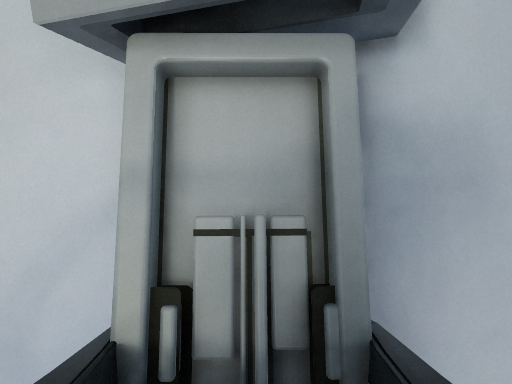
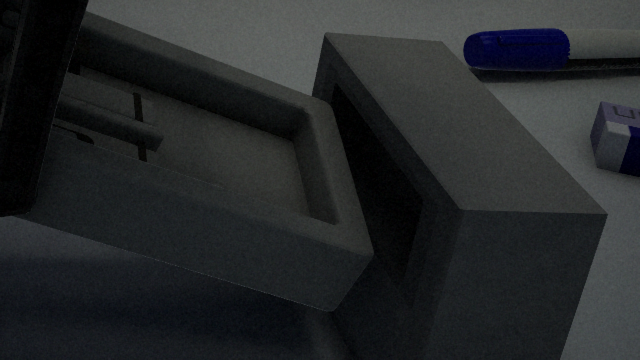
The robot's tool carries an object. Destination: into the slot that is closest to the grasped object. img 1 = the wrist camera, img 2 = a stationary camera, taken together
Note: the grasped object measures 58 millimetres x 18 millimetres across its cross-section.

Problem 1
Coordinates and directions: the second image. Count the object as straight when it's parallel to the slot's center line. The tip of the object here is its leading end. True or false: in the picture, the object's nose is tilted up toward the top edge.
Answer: False
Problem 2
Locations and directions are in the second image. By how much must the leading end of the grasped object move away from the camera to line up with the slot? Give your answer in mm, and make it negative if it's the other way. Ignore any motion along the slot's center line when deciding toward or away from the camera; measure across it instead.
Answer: -5.4
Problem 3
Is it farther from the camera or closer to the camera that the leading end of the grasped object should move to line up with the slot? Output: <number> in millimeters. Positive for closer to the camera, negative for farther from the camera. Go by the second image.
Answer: 5.4
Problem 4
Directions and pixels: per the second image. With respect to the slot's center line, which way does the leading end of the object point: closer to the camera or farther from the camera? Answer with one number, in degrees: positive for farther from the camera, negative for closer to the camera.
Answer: 5
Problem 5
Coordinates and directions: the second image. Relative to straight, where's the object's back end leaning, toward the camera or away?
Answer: It's leaning toward the camera.
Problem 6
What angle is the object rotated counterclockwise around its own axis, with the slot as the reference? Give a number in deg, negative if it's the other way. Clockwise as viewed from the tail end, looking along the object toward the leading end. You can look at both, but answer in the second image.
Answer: -11
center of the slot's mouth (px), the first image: (240,18)
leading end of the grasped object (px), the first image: (242,50)
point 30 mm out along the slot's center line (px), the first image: (252,137)
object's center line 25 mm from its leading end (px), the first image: (242,137)
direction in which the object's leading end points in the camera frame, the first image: [-0.01, -0.98, 0.17]
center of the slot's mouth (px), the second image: (366,175)
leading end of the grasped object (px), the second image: (334,203)
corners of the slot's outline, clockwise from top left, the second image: (335,81), (424,200), (402,284), (319,154)
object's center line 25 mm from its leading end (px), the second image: (238,170)
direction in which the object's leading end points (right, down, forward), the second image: [0.86, 0.30, 0.41]
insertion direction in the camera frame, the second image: [0.94, 0.03, 0.35]
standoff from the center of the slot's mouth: 5.5 mm
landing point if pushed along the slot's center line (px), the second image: (356,203)
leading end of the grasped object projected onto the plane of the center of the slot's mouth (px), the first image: (239,29)
